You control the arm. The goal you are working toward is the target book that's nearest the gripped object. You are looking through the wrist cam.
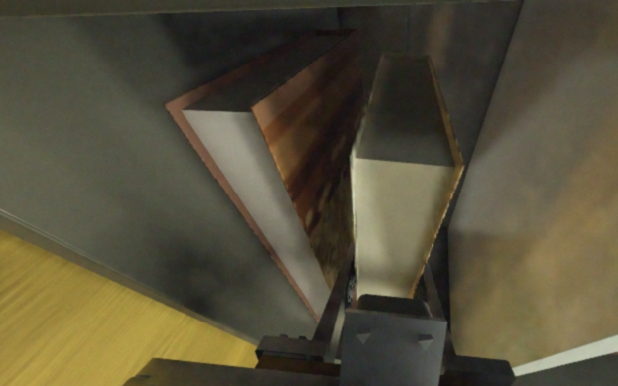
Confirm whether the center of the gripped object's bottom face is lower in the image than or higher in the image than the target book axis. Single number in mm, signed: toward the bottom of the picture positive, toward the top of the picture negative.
7.3
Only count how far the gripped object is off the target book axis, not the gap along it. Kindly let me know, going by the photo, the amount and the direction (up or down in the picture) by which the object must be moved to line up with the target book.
Up, 7.3 mm
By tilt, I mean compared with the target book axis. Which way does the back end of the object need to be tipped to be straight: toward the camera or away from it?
The back end needs to be tipped toward the camera.
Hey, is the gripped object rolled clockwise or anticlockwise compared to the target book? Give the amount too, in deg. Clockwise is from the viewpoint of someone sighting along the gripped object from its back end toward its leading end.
1° clockwise
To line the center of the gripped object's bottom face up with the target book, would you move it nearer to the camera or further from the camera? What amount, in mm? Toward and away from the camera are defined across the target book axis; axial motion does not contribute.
Unclear from this view: probably between 6.0 mm further and 24.0 mm further. I'd look again from closer, or from another side.
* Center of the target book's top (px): [353, 212]
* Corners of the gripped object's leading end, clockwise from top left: [382, 50], [372, 235], [358, 343], [349, 154]
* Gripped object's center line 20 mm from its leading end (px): [388, 223]
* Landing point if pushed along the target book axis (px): [350, 219]
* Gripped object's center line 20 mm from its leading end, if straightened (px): [387, 223]
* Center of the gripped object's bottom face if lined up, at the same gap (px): [371, 214]
